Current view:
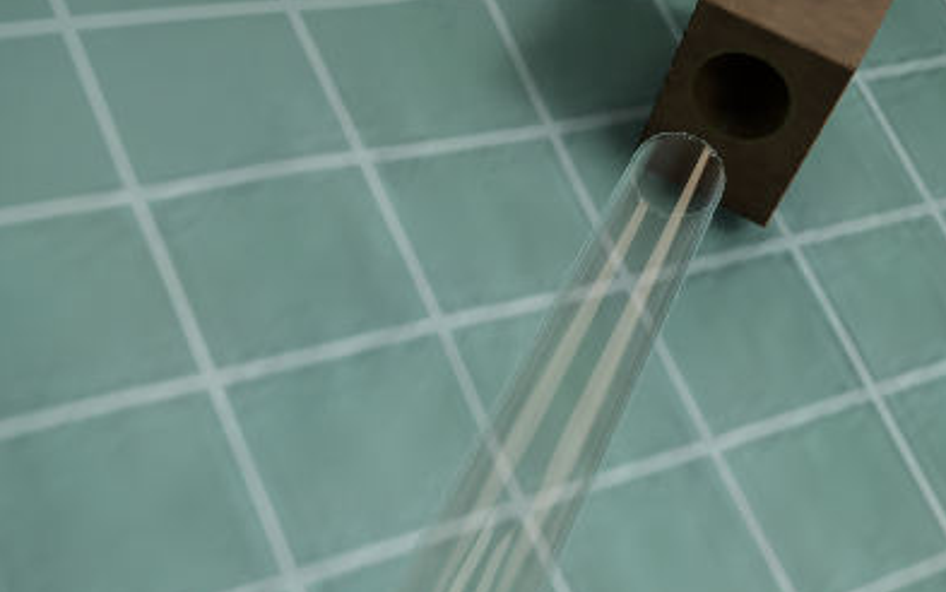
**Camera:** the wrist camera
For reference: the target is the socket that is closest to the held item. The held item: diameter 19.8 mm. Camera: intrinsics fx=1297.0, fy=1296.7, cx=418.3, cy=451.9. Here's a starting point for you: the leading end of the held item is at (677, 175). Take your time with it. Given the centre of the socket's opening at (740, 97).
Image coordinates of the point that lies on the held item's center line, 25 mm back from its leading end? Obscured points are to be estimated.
(647, 235)

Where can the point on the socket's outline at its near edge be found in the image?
(762, 60)

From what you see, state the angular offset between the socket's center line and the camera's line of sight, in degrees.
39

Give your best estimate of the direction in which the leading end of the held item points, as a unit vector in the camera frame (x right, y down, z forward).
[0.37, -0.61, 0.70]

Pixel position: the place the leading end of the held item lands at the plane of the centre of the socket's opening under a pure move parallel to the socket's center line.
(701, 134)

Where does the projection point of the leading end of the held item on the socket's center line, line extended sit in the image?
(716, 139)

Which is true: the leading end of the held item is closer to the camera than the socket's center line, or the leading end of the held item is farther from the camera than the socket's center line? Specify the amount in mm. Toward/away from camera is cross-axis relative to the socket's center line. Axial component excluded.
13 mm farther

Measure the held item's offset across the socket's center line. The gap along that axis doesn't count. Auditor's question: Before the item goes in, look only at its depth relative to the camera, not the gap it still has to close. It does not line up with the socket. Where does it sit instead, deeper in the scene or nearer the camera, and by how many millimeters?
Deeper in the scene, 13 mm

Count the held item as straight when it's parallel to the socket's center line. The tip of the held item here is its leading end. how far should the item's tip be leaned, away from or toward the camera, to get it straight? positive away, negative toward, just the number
-13°

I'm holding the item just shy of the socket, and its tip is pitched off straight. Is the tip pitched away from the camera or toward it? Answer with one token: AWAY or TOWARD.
AWAY

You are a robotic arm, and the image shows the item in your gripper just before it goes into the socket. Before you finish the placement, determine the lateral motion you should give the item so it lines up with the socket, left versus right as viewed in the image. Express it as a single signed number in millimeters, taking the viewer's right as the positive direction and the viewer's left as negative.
+3 mm
